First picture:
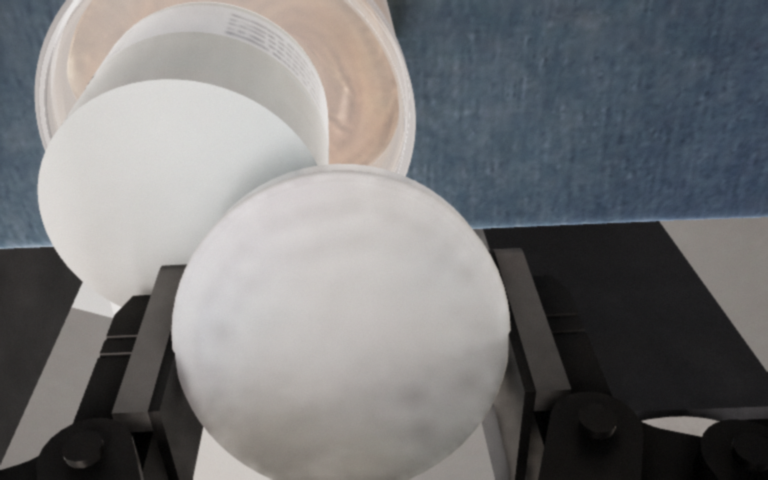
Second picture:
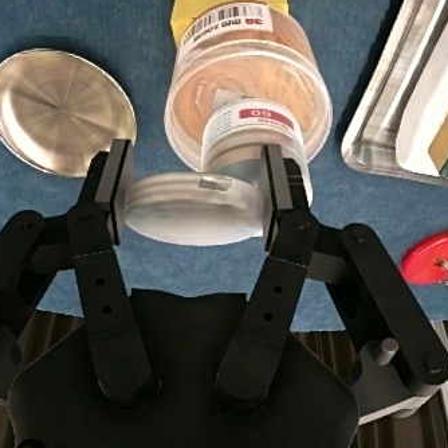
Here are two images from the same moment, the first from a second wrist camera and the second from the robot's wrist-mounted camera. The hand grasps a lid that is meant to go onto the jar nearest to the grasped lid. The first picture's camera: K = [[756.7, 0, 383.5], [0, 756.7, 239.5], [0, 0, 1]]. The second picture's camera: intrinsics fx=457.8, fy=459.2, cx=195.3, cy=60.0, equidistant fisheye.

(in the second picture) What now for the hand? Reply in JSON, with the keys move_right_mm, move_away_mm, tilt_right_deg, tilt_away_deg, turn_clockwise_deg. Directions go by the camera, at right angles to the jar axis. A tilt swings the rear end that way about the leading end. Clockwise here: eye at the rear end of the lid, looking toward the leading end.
{"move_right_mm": 24.5, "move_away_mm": 15.3, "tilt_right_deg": 0, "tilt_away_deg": -21, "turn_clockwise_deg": 0}
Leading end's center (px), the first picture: (343, 320)
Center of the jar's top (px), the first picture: (186, 214)
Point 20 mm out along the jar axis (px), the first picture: (166, 284)
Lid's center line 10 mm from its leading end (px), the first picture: (342, 340)
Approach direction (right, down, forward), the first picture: [-0.07, -0.54, 0.84]
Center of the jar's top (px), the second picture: (256, 201)
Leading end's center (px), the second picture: (194, 200)
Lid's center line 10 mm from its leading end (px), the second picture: (193, 225)
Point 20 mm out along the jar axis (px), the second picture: (258, 237)
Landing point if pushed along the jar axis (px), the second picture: (196, 175)
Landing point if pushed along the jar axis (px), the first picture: (341, 271)
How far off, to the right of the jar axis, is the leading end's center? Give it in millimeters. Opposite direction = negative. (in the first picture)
+28
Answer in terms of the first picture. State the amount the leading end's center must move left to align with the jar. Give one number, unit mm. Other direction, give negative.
+28
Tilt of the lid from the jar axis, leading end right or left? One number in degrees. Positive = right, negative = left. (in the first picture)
+5
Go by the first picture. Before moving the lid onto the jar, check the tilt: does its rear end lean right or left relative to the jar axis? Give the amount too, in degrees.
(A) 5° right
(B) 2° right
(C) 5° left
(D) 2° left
C
